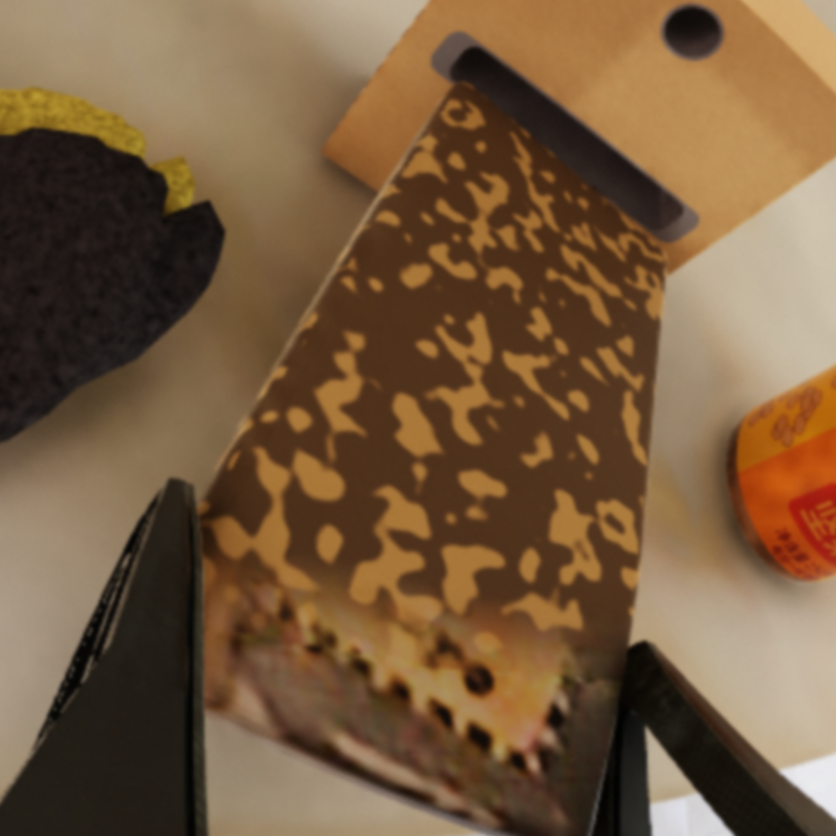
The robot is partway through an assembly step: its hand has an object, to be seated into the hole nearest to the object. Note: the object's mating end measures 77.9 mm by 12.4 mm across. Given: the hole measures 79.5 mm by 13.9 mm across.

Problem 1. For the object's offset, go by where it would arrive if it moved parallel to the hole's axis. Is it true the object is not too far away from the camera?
No

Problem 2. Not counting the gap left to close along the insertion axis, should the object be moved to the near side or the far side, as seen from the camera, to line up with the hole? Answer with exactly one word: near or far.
near

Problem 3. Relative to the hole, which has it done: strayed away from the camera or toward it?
away

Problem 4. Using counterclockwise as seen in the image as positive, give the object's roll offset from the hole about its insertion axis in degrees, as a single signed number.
-2

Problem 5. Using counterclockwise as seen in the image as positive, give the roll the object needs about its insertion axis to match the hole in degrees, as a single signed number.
2

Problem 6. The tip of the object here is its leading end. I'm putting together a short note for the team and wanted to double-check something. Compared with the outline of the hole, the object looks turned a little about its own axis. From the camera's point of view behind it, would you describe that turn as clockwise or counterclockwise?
Clockwise

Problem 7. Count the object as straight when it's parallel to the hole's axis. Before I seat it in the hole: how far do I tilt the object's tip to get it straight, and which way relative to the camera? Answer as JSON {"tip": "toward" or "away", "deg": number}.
{"tip": "toward", "deg": 6}

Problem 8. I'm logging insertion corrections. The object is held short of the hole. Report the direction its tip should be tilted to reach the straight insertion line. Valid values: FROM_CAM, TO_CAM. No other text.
TO_CAM

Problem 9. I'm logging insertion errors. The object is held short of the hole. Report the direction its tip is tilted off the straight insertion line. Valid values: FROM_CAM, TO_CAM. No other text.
FROM_CAM
